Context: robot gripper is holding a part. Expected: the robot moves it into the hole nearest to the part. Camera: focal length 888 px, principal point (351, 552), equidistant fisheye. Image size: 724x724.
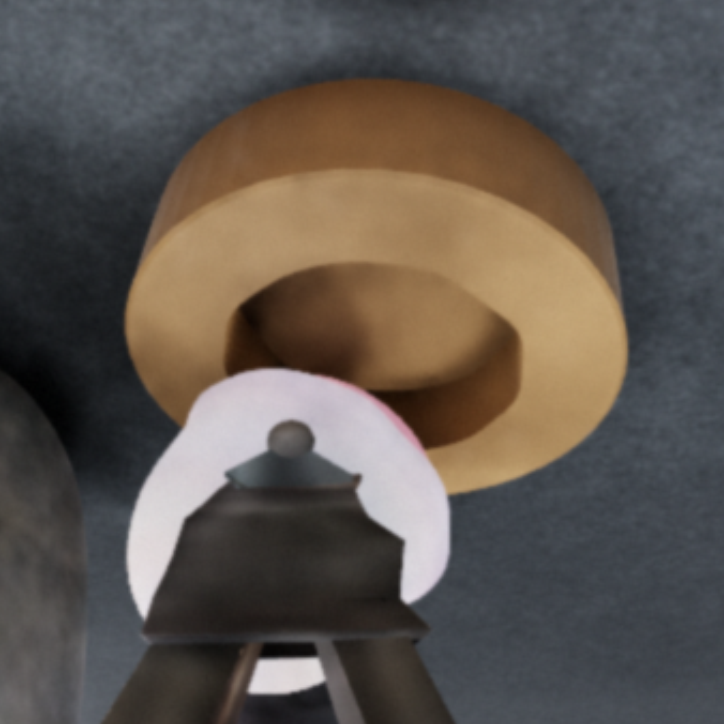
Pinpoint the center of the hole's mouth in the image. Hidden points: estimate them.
(373, 370)

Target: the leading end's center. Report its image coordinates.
(344, 451)

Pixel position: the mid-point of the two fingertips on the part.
(282, 567)

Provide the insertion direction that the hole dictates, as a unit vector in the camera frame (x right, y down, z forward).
[0.09, -0.89, 0.45]

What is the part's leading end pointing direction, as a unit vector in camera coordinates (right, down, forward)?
[0.47, -0.71, 0.53]

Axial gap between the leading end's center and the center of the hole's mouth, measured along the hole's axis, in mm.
8.1 mm

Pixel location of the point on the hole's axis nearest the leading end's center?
(369, 411)

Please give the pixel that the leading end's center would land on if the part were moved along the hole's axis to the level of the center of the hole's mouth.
(349, 412)

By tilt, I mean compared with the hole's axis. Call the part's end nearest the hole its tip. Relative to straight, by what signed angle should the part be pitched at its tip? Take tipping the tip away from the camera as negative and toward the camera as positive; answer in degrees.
+8°

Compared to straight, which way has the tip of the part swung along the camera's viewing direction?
Away from the camera

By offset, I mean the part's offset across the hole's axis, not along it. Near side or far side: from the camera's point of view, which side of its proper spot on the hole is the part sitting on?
Far side

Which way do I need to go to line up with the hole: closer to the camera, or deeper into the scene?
Closer to the camera.

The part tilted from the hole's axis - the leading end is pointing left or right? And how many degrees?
Right, 23 deg

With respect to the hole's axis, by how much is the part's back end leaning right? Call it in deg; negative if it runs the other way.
-23
